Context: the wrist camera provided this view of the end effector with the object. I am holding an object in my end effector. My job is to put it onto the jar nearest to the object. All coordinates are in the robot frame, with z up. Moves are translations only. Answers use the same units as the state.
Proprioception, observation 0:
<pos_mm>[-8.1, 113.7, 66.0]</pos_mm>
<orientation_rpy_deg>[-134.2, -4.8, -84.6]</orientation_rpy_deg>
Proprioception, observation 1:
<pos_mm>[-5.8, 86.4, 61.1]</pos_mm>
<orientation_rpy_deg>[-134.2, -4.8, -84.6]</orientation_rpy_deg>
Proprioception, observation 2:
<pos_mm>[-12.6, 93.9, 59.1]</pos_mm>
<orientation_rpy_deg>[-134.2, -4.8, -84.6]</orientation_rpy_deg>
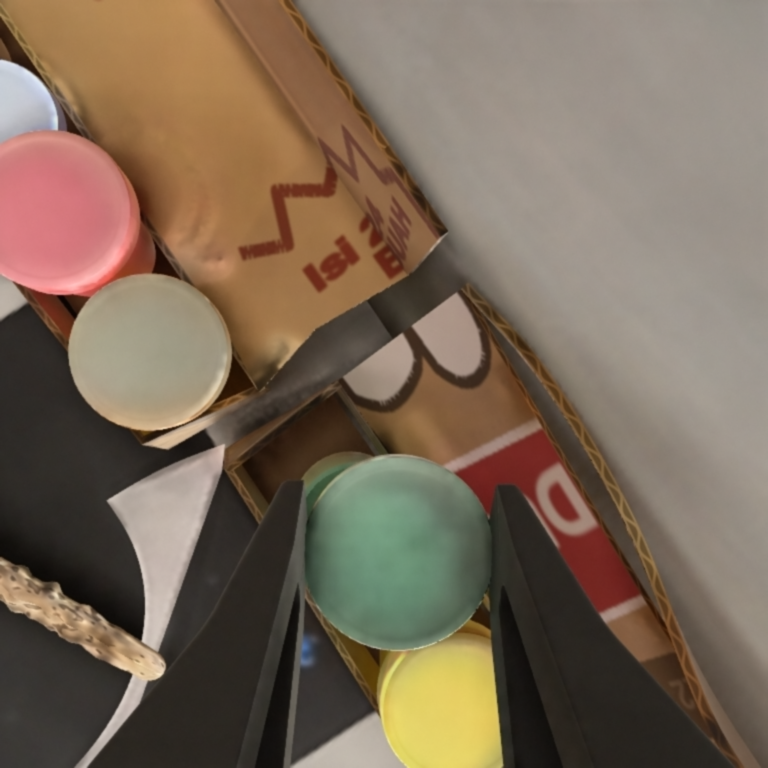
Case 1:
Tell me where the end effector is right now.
[-12.6, 93.9, 59.1]
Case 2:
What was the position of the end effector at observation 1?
[-5.8, 86.4, 61.1]
